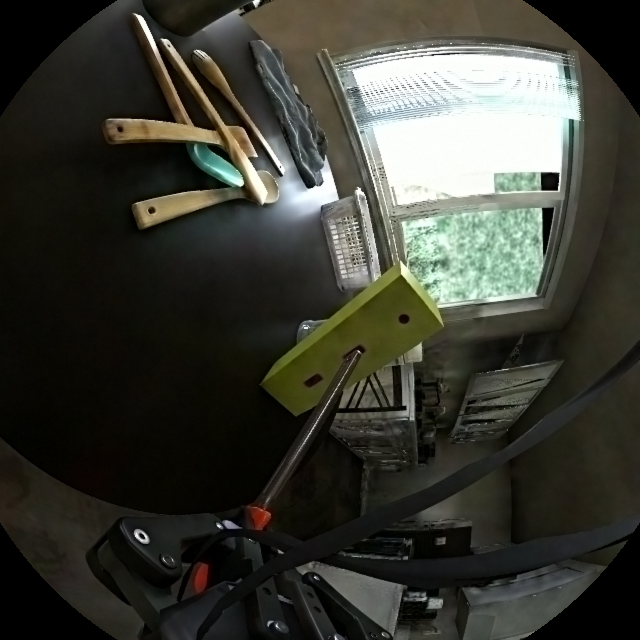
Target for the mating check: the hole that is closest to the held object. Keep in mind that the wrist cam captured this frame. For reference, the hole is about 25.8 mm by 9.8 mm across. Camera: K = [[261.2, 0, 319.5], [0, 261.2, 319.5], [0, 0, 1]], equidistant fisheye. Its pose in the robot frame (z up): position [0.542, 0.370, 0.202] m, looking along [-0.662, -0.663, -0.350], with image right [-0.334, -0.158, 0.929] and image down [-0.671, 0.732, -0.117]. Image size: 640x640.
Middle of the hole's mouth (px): [354, 353]
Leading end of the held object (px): [355, 353]
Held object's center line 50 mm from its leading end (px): [335, 386]
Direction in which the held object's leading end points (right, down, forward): [0.43, -0.48, 0.76]
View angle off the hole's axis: 35 degrees
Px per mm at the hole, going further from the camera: 0.8
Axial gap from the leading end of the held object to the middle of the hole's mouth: 9.3 mm
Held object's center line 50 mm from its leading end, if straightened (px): [345, 385]
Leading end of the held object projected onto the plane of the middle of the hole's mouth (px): [356, 348]
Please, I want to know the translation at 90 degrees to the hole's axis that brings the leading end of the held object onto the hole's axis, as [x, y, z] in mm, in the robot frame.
[-5.6, 2.2, -3.9]
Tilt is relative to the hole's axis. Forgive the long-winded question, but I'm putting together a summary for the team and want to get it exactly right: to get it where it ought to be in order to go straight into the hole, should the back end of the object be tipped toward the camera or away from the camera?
Toward
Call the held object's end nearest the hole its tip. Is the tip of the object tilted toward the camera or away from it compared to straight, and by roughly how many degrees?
Toward the camera, 6°
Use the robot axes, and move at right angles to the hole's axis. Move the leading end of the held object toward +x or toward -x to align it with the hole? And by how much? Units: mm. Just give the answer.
-x, 5.6 mm
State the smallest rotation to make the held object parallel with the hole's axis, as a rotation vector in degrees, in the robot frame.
[10, -4, -2]
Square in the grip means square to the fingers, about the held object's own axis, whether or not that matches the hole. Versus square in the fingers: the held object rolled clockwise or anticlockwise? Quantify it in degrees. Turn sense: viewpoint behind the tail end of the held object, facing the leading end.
Anticlockwise, 2 degrees
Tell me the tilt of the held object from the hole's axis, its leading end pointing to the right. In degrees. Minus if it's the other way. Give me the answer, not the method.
9
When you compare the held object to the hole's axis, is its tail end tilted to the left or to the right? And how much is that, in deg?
Left, 9 degrees
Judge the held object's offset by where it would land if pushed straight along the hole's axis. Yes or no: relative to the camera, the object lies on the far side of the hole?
No
